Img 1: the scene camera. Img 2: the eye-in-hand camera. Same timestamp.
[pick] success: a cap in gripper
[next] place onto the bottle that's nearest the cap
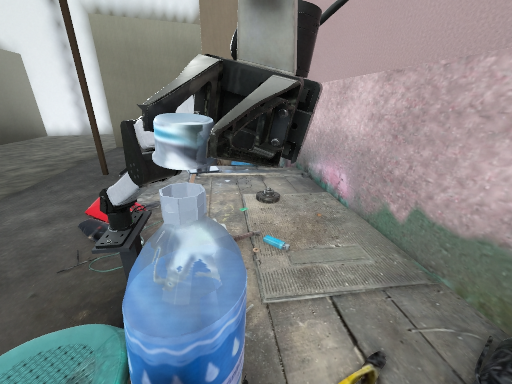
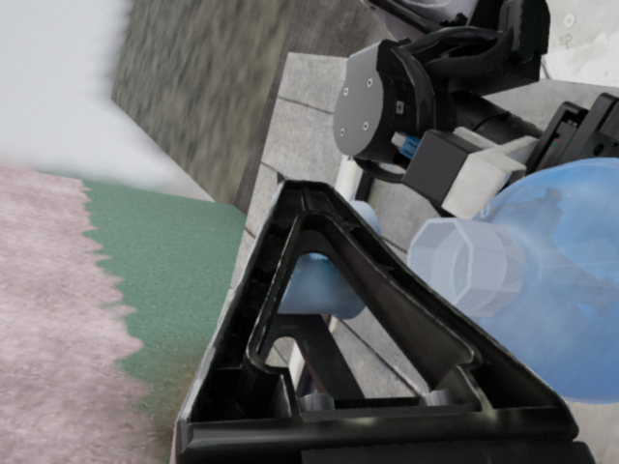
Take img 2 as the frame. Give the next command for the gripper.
Swing the cap's back end 8° towards the camera, pivoting on its leading end. Move the cap 2.0 mm up in the image and 9.4 mm towards the camera. Then guide it straight on.
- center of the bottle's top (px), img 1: (182, 189)
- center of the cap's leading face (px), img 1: (184, 157)
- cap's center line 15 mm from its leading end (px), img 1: (182, 130)
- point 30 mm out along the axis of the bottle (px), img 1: (177, 141)
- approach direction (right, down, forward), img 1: [-0.04, 0.92, 0.39]
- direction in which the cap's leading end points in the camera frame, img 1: [-0.10, 0.87, 0.49]
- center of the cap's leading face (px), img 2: (350, 260)
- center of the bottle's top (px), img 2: (437, 264)
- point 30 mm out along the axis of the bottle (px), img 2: (347, 252)
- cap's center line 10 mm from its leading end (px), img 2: (317, 255)
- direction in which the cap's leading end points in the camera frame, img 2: [0.93, 0.13, 0.36]
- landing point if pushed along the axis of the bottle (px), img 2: (414, 268)
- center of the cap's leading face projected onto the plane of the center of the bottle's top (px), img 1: (188, 194)

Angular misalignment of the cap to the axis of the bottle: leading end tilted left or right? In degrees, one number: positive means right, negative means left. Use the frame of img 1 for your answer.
-1

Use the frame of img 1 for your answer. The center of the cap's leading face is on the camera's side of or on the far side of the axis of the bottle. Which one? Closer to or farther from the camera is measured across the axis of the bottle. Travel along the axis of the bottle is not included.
camera's side

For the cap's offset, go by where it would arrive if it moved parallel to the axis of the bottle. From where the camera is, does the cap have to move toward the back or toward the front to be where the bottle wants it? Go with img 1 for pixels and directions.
back
